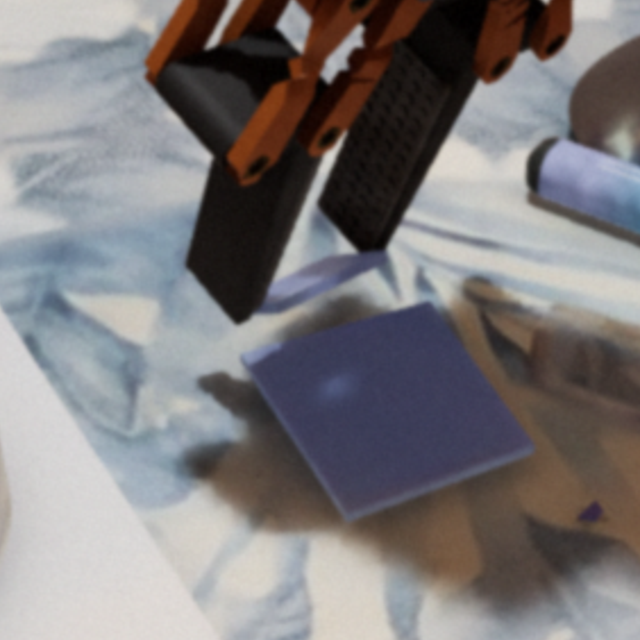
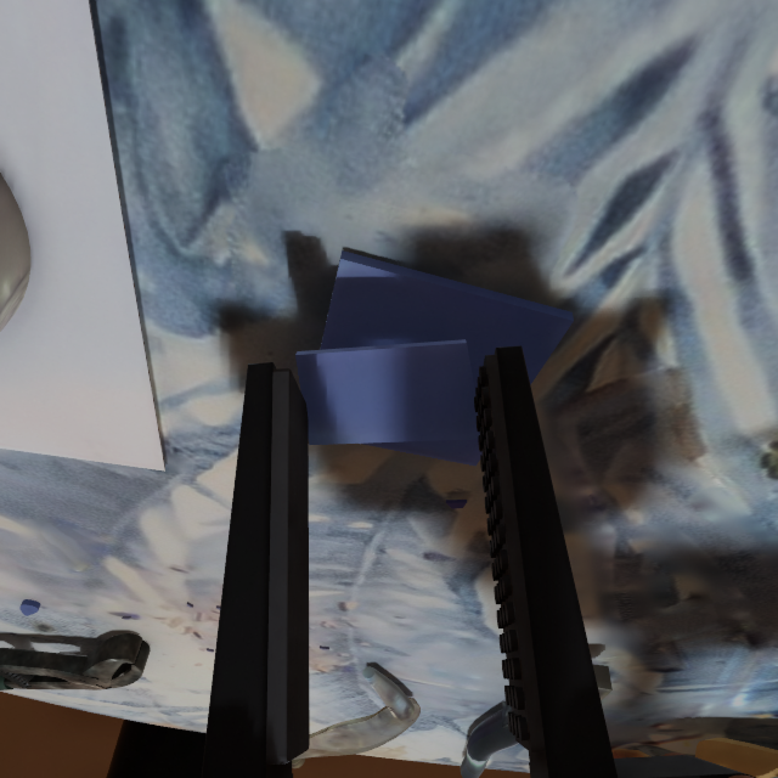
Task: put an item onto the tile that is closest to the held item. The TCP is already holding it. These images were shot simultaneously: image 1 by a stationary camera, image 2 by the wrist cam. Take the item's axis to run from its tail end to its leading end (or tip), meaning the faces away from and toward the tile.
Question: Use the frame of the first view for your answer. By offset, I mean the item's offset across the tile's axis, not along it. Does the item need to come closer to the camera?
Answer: Yes.

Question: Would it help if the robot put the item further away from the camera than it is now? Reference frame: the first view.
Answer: No

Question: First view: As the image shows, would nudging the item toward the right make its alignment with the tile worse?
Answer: No

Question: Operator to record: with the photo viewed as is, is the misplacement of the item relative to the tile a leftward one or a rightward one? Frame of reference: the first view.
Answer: Leftward

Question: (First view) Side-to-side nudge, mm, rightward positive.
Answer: 20 mm

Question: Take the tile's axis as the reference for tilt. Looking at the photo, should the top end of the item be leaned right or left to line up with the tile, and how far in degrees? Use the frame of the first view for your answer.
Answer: Right, 17°

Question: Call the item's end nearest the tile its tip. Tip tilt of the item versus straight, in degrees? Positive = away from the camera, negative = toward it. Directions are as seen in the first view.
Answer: -26°
